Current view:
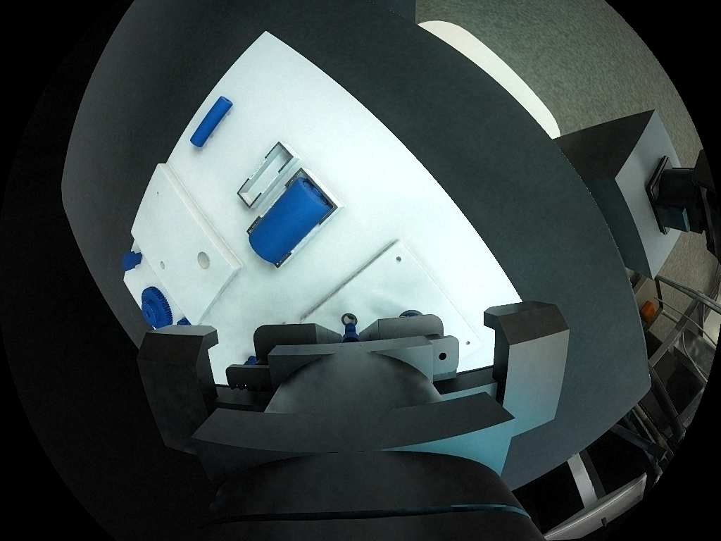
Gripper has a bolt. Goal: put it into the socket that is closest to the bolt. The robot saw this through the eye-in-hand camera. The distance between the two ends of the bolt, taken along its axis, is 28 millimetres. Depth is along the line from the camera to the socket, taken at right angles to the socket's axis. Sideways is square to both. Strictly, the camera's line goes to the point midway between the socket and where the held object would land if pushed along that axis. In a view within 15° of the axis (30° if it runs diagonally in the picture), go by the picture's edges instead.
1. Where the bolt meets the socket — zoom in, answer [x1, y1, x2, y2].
[300, 280, 400, 380]
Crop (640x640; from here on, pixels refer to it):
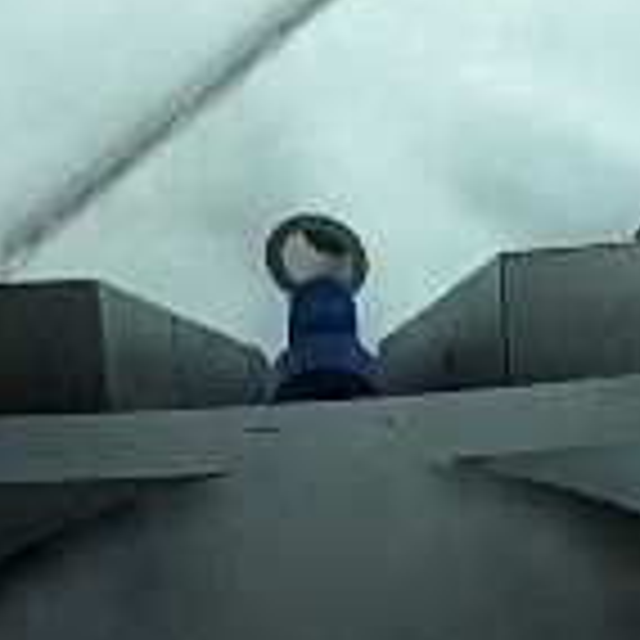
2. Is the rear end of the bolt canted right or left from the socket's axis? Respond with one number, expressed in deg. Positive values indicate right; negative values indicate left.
10
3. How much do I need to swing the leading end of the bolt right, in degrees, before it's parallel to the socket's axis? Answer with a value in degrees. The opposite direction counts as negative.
10
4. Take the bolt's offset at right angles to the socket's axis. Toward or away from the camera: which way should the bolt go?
Toward the camera
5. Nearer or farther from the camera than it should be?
farther
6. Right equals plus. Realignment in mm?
-3 mm
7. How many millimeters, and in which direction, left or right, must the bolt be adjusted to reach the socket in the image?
3 mm, left
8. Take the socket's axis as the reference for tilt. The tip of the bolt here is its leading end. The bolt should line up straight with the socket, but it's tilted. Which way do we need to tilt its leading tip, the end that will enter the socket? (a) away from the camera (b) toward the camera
b
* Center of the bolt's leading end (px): (322,306)
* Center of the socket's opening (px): (316,260)
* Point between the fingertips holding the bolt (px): (337,390)
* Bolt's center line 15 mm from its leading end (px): (324,362)
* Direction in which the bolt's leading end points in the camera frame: [-0.05, -0.21, 0.98]
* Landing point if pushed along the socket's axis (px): (334,277)
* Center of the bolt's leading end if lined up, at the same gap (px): (303,288)
